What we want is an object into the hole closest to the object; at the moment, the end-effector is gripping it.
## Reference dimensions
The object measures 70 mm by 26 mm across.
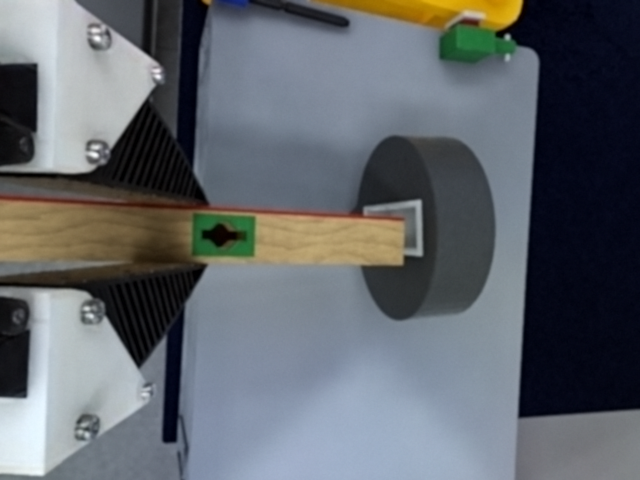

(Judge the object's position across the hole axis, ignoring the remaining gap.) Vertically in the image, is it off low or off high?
Low

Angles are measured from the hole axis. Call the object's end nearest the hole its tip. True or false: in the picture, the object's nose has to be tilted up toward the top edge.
True

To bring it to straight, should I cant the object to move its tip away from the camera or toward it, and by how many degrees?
Tip toward the camera, 7°

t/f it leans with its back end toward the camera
true

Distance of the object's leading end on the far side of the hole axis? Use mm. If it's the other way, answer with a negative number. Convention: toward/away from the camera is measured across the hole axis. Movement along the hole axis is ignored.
-7.3
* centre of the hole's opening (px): (389, 228)
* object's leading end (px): (371, 240)
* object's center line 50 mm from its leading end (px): (295, 237)
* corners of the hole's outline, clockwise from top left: (367, 209), (415, 204), (417, 251), (368, 248)
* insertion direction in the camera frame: [0.95, -0.04, 0.31]
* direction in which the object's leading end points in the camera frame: [0.91, 0.03, 0.42]

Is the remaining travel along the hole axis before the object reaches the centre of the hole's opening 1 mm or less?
no
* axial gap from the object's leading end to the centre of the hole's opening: 15.6 mm
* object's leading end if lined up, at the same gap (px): (366, 229)
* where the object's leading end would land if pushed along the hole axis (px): (395, 239)
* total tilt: 8°
